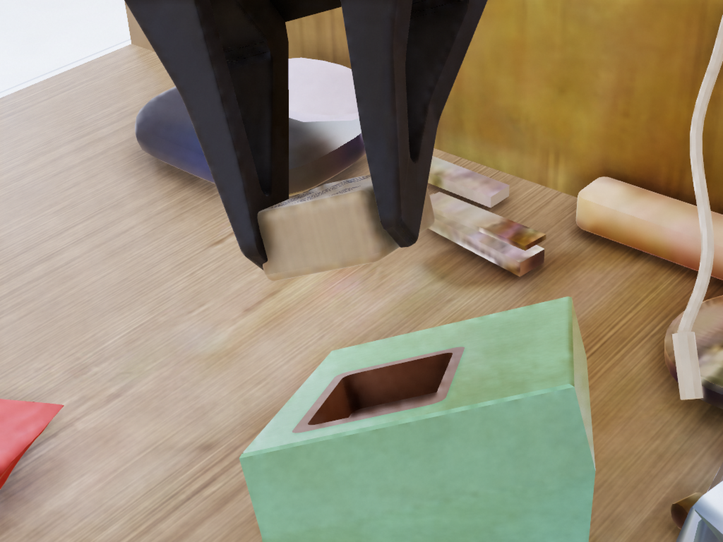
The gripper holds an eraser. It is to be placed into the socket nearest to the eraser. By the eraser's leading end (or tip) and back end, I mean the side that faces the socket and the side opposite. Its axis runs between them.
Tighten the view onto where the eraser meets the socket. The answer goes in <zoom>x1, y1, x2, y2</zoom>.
<zoom>150, 120, 570, 540</zoom>
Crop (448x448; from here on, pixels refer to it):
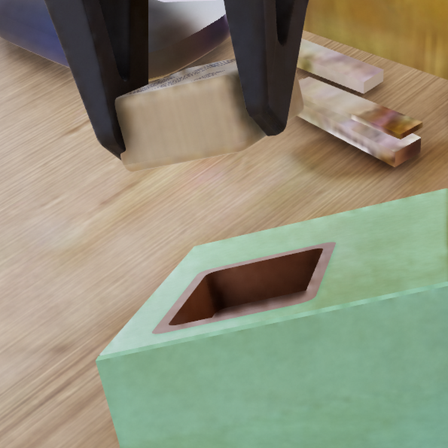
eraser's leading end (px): [220, 141]
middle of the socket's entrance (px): [250, 284]
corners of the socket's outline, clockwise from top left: [207, 273], [324, 246], [303, 297], [165, 327]
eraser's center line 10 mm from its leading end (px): [207, 90]
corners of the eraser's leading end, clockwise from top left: [121, 175], [198, 132], [308, 110], [246, 152]
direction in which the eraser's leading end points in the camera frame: [0.24, 0.96, 0.15]
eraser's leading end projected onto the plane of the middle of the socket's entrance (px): [258, 283]
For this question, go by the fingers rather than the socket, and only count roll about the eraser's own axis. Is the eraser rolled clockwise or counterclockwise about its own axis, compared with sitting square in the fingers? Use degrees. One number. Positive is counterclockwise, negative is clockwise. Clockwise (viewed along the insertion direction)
-8
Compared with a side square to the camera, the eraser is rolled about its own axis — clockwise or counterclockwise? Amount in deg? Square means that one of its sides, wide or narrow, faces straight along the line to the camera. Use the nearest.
22 deg clockwise
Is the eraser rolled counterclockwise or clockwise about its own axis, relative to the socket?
clockwise
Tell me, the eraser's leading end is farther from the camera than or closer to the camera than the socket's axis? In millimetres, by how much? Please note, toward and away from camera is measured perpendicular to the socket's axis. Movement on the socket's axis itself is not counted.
0.9 mm closer
